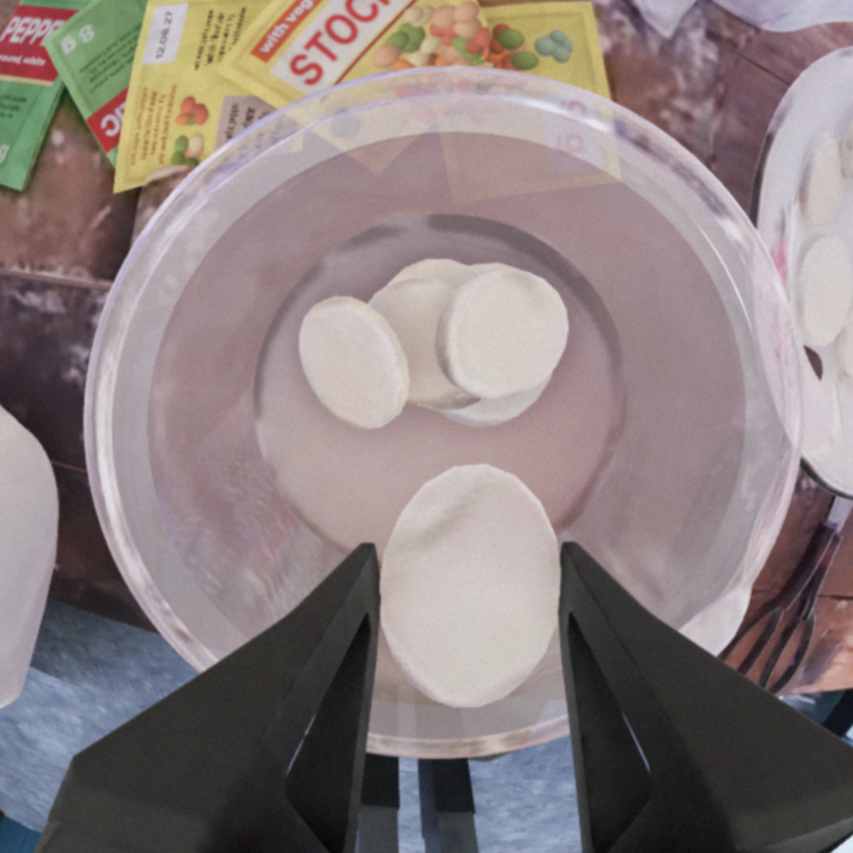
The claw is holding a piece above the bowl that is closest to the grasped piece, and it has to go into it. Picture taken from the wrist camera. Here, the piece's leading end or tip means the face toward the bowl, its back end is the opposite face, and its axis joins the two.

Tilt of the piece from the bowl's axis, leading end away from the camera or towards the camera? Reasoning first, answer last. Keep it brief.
Leading end at (469, 593)
10 mm back along its center line: (466, 618)
If it were straight, that would be at (475, 621)
The difference has a component of 4.4 px towards the camera
At about 3.69 px/mm, that's 4.4 / 3.69 = 1.2 mm
Its back end leans asin(1.2 / 10) = 7° that way, so its leading end points away from the camera
Answer: Away
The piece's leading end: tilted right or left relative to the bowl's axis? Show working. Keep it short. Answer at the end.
Leading end at (469, 593)
10 mm back along its center line: (466, 618)
If it were straight, that would be at (475, 621)
The difference has a component of 8.0 px left
At about 4.82 px/mm, that's 8.0 / 4.82 = 1.7 mm
Its back end leans asin(1.7 / 10) = 10° that way, so its leading end points right
Answer: Right
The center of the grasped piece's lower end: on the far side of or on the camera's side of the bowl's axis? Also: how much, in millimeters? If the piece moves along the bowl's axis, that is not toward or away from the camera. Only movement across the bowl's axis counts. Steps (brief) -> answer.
Leading end at (469, 593), bowl at (469, 496)
Gap along the axis ≈ 5.5 mm
Pushed straight in, it lands at (466, 580)
Its miss has a component of 80.6 px away from the camera
Scale that way ≈ 3.84 px/mm
Offset = 80.6 / 3.84 = 21.0 mm
Answer: 21.0 mm to the far side
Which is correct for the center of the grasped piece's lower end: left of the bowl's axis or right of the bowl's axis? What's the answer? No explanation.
Left
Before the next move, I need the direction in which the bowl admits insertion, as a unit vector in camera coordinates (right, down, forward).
[-0.09, -0.32, 0.94]
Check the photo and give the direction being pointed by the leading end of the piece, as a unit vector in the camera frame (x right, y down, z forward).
[0.10, -0.24, 0.97]
